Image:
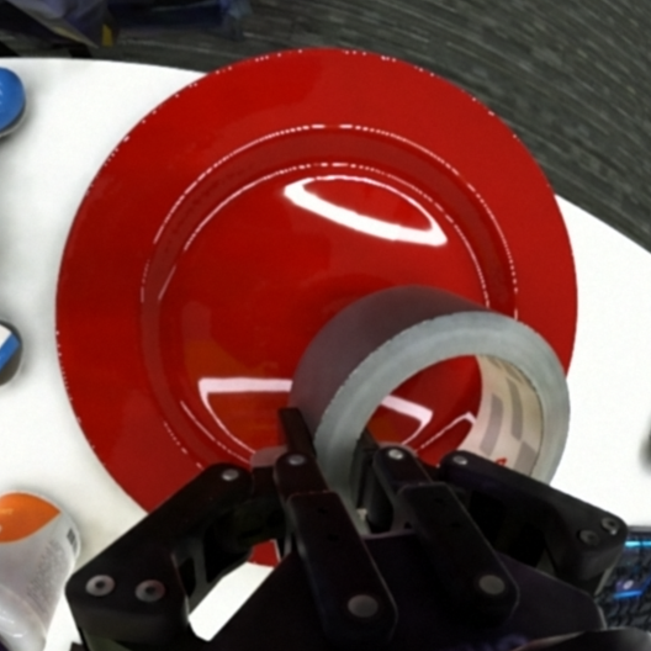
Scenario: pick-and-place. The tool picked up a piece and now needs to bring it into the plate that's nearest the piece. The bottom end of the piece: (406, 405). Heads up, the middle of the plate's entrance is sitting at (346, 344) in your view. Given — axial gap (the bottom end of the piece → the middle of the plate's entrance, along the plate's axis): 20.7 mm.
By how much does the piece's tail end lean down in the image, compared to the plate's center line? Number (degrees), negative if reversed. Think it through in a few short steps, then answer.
Leading end at (406, 405)
30 mm back along its center line: (436, 436)
If it were straight, that would be at (435, 435)
The difference has a component of 1.5 px down in the image
At about 2.49 px/mm, that's 1.5 / 2.49 = 0.6 mm
Its tail end leans asin(0.6 / 30) = 1° that way, so its leading end points up in the image
So: 1

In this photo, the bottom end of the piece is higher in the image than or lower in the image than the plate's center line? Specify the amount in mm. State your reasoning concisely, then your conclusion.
Leading end at (406, 405), plate at (346, 344)
Gap along the axis ≈ 20.7 mm
Pushed straight in, it lands at (391, 388)
Its miss has a component of 44.3 px down in the image
Scale that way ≈ 2.12 px/mm
Offset = 44.3 / 2.12 = 20.9 mm
So: Lower, 20.9 mm
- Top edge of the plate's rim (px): (351, 63)
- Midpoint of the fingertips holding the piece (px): (314, 429)
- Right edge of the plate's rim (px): (564, 349)
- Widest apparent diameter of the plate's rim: 510 px
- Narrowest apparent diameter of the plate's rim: 493 px
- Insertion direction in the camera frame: [-0.05, -0.35, 0.93]
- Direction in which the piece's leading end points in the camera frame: [-0.07, -0.37, 0.93]
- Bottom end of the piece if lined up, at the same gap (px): (359, 357)
